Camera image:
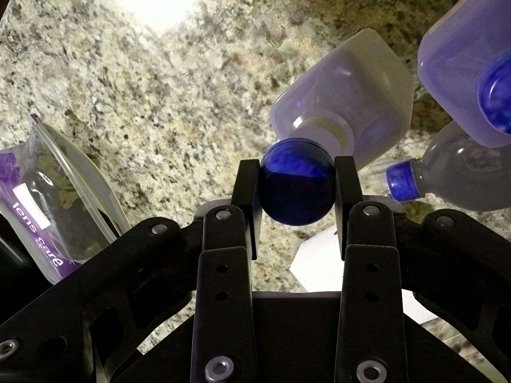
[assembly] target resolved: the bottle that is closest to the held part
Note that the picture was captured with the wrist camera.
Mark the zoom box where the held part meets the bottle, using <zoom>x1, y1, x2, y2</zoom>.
<zoom>230, 90, 380, 240</zoom>
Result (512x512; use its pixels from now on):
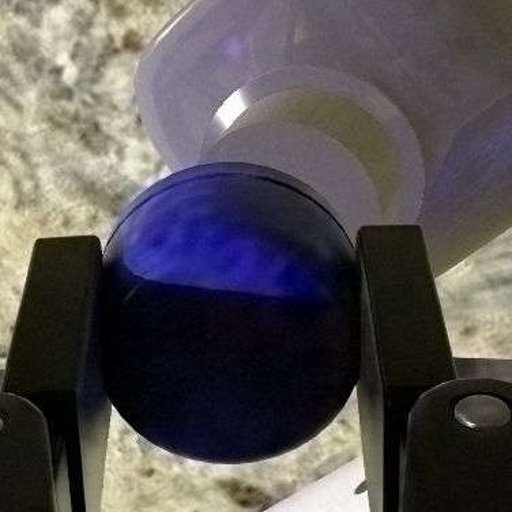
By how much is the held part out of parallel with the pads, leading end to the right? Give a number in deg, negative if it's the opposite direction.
0.6
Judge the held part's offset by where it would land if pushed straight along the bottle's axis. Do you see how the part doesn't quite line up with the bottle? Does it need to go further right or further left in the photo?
It needs to go further right.
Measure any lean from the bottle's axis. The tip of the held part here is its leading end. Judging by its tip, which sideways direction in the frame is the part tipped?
Left
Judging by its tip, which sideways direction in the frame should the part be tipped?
Right
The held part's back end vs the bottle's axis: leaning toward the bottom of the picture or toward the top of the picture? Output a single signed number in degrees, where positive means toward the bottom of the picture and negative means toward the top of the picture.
4.8
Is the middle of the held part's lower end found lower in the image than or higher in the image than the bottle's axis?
lower
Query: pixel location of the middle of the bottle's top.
(280, 218)
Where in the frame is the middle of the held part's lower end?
(228, 279)
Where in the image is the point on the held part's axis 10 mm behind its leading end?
(228, 321)
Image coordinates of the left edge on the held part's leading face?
(99, 277)
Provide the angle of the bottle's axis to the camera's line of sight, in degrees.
23.7°
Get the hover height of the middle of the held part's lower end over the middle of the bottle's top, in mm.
19 mm
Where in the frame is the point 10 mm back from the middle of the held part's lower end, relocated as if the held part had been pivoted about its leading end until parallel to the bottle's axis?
(206, 312)
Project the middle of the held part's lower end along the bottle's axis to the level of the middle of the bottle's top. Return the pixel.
(265, 225)
